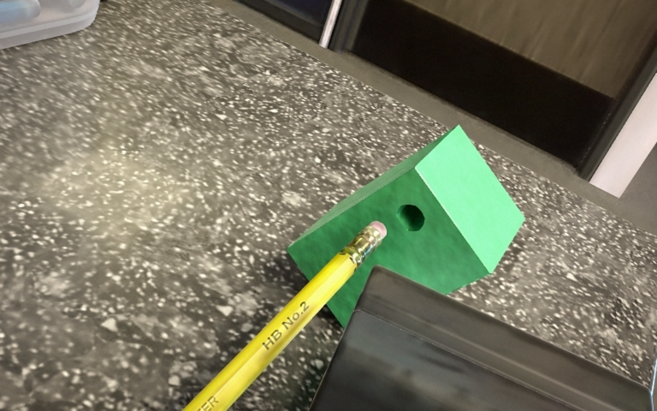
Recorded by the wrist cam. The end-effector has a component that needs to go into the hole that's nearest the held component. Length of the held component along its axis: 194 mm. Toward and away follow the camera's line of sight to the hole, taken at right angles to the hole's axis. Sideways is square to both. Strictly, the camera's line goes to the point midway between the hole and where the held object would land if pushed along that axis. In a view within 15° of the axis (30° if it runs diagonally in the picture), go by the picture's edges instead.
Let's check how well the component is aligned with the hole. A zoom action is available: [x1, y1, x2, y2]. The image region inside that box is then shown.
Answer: [320, 180, 440, 300]
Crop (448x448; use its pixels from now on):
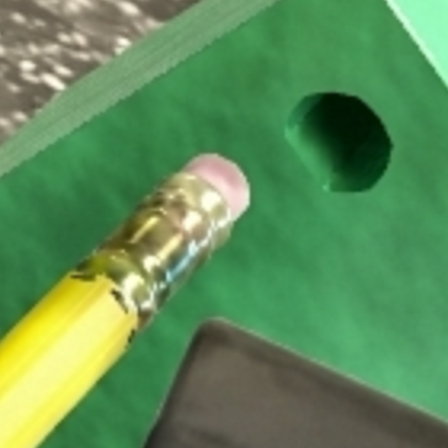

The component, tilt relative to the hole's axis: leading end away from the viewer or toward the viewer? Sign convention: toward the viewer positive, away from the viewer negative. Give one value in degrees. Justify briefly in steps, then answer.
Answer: If it were straight, the component would be seen about 36° from end-on
It's seen about 45° from end-on
Its rear end leans 45 - 36 = 9° away from the viewer, so its leading end points toward the viewer
Answer: 9

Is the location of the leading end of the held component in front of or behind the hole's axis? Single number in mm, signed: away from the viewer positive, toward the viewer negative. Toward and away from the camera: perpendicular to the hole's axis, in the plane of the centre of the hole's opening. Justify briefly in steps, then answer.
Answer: Leading end at (221, 181), hole at (337, 142)
Gap along the axis ≈ 7.2 mm
Pushed straight in, it lands at (255, 146)
Its miss has a component of 58.9 px away from the viewer
Scale that way ≈ 9.55 px/mm
Offset = 58.9 / 9.55 = 6.2 mm
Answer: 6.2

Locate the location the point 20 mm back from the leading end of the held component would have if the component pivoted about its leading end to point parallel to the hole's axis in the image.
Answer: (118, 288)
